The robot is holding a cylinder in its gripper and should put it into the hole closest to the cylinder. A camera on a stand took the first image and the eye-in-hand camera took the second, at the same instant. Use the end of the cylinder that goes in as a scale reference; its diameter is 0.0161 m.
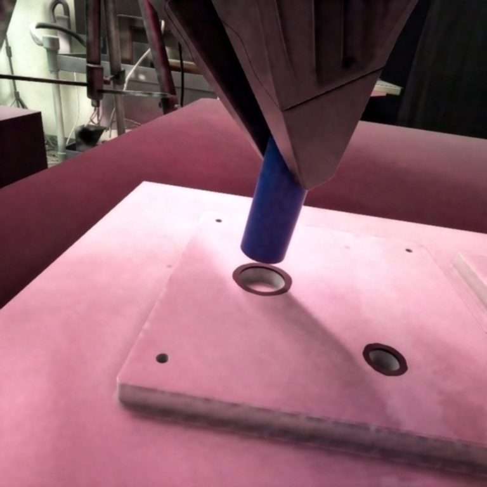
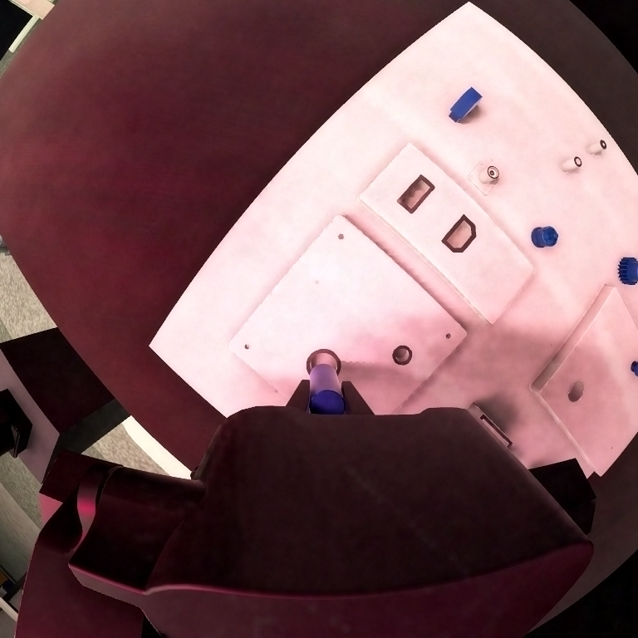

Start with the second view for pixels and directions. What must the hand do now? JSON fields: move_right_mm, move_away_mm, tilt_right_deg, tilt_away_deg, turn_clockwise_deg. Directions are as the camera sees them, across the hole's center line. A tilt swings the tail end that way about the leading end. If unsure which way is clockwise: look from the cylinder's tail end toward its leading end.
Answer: {"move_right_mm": -1.0, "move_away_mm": -2.5, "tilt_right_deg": -5, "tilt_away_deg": 5, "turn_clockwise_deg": 0}
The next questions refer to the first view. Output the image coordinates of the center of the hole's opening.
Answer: (262, 278)
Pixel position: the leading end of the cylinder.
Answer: (262, 251)
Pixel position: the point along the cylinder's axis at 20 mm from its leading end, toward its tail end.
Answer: (278, 200)
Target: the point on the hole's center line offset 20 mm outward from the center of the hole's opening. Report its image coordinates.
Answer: (270, 229)
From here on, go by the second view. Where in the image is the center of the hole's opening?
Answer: (323, 366)
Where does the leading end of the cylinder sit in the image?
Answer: (323, 376)
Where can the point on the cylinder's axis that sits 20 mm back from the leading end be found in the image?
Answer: (324, 386)
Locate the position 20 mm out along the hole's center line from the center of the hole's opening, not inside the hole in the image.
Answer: (321, 376)
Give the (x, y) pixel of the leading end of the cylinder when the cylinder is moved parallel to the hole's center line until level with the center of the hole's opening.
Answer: (324, 370)
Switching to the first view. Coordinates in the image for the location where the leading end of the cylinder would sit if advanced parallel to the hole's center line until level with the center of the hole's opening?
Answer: (257, 280)
